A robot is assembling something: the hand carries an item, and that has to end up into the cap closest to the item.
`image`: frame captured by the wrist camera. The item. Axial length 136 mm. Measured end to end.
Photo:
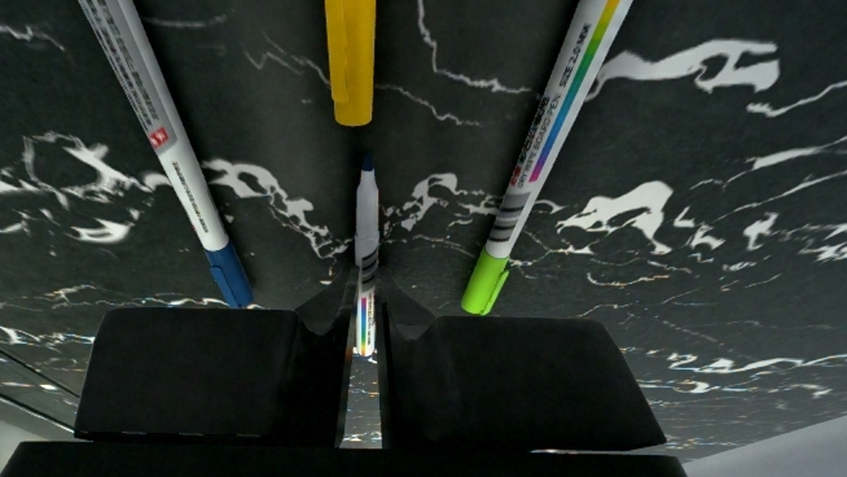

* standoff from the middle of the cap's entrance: 12.3 mm
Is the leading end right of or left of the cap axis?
right
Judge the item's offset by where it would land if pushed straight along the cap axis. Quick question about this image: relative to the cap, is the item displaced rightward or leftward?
It's displaced rightward.
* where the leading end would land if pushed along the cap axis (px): (368, 112)
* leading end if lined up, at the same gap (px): (354, 155)
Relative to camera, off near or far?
Far
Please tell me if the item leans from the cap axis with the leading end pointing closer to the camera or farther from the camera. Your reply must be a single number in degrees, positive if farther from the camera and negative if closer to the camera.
3
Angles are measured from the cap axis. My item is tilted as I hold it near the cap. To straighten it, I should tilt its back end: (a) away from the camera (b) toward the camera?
a
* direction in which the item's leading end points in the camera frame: [0.02, -0.76, -0.64]
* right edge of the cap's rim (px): (369, 118)
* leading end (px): (368, 149)
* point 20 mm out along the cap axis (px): (354, 175)
